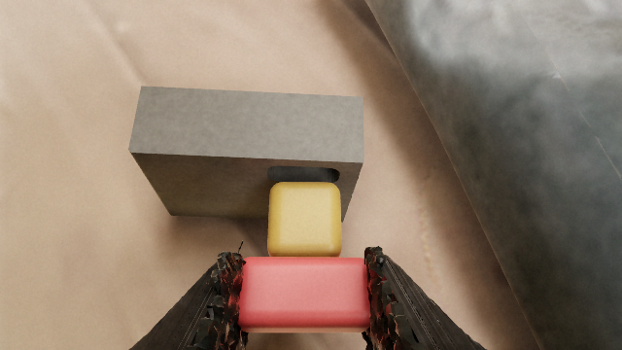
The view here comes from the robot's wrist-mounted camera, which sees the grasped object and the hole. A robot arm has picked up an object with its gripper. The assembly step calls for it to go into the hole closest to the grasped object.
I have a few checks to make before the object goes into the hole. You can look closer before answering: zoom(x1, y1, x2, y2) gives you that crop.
zoom(160, 100, 410, 350)
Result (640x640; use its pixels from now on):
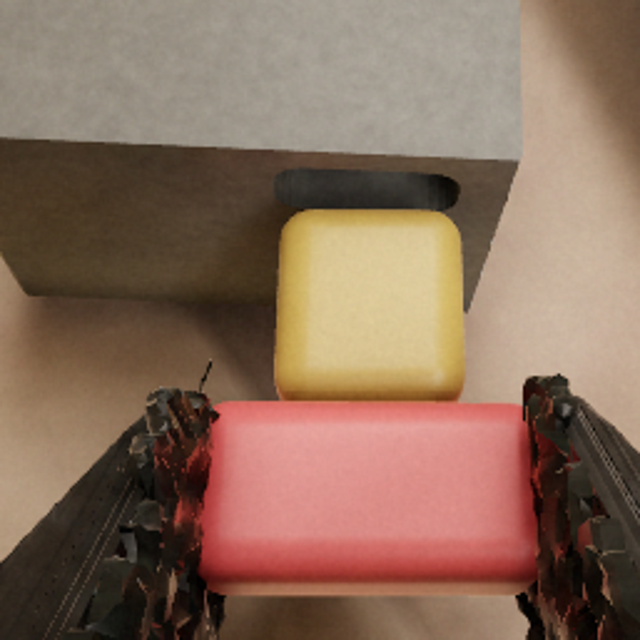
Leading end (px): [370, 218]
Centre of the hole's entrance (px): [365, 191]
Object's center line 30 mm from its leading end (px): [370, 558]
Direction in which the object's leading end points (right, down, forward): [-0.01, -0.88, 0.47]
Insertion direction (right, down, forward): [0.02, -0.91, 0.41]
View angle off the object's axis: 63°
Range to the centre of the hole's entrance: 11.1 cm
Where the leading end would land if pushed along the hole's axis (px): [371, 199]
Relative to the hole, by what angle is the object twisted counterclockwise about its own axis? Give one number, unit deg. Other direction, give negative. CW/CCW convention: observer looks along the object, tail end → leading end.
2
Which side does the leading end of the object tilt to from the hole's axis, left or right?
Left
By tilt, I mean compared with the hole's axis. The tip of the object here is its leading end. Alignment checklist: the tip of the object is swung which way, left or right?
left
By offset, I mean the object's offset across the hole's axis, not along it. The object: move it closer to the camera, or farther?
Closer
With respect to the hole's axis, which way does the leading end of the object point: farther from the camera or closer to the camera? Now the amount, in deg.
Farther, 4°
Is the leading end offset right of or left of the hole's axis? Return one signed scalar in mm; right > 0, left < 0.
0
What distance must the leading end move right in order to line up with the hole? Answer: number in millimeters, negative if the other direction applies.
0
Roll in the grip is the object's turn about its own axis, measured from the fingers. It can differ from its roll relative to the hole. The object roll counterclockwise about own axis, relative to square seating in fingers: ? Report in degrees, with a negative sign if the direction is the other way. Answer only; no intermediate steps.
-1
